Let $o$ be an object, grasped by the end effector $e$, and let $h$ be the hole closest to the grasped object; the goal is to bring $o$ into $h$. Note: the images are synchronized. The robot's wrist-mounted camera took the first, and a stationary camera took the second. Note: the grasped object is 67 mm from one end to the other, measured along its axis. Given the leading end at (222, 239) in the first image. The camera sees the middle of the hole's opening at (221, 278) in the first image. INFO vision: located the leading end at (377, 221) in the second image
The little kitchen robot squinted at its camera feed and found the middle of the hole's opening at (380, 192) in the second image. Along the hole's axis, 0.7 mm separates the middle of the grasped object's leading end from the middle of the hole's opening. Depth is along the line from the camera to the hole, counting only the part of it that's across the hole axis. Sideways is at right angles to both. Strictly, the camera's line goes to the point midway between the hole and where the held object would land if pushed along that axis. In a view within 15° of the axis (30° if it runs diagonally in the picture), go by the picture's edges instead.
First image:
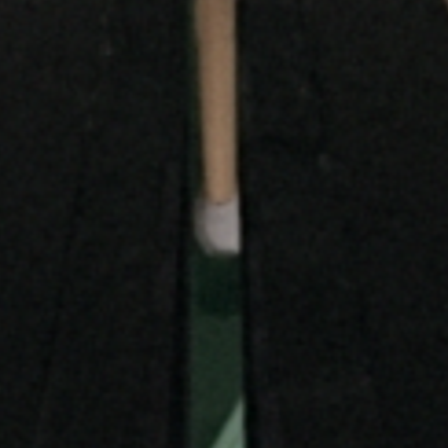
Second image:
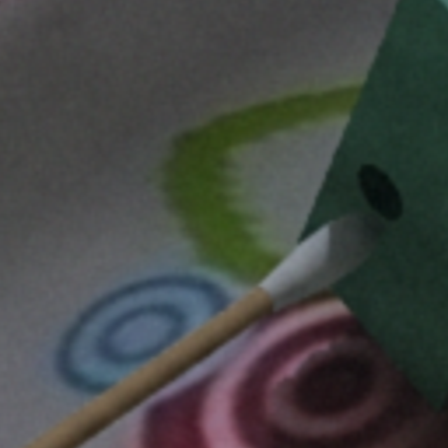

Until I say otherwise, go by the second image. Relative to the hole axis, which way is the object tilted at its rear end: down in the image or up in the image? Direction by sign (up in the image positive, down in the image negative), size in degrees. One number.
0
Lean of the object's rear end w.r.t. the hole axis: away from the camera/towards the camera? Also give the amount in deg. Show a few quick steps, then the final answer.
If it were straight, the object would be seen about 62° from end-on
It's seen about 60° from end-on
Its rear end leans 62 - 60 = 2° towards the camera, so its leading end points away from the camera
So: Towards, 2°
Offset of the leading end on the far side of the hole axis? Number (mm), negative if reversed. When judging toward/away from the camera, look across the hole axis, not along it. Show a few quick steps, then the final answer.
The second image: leading end at (377, 221), hole at (380, 192)
The first image: leading end at (222, 239), hole at (221, 278)
Let g be the gap along the axis, d the offset away from the second image's camera, and s the offset downward in the second image
s ≈ 1.8 mm
In the second image it looks 1.4 mm out along the axis: 0.88 g + 0.48 d = 1.4
In the first image it looks 0.0 mm across the axis (right is positive): 0.73 d - 0.68 s = 0.0
Solving: g = 0.7 mm, d = 1.7 mm
So: 1.7
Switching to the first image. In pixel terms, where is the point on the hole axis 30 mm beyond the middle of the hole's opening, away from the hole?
(225, 127)
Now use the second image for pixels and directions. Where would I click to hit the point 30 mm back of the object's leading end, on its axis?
(70, 434)
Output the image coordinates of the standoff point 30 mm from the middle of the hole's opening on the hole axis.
(69, 406)
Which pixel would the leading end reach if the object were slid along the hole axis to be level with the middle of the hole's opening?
(384, 216)
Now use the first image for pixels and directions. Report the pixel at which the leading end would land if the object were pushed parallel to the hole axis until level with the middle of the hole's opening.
(222, 242)
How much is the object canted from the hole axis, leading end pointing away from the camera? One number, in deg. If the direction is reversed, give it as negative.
1
